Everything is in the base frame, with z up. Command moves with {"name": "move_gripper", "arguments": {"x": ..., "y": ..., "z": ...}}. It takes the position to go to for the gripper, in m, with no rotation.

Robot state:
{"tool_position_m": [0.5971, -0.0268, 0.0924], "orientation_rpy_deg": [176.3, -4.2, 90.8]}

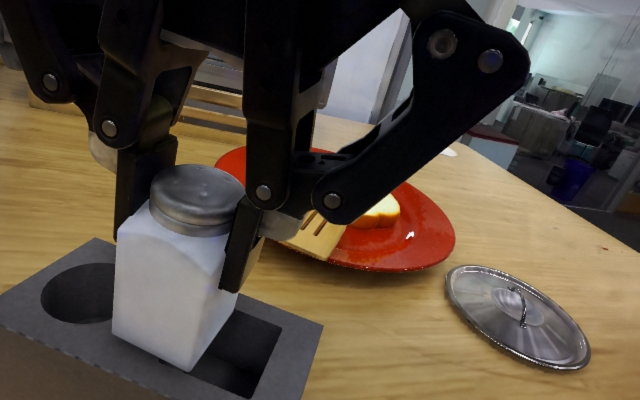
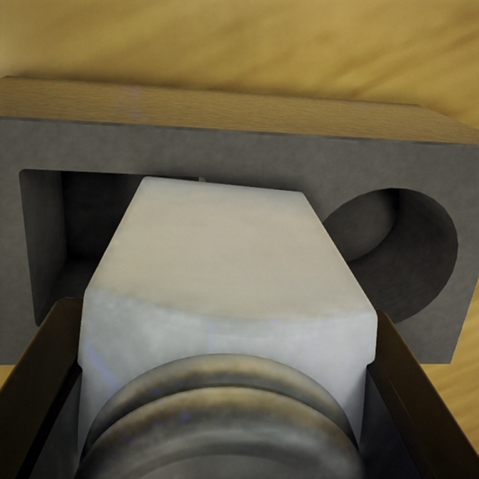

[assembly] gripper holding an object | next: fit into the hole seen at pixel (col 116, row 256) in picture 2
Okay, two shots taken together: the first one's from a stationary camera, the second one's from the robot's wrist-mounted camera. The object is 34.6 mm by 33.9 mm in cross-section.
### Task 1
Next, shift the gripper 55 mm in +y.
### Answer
{"name": "move_gripper", "arguments": {"x": 0.5971, "y": 0.0282, "z": 0.0924}}
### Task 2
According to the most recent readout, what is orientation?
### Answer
[176.3, -4.2, 90.8]
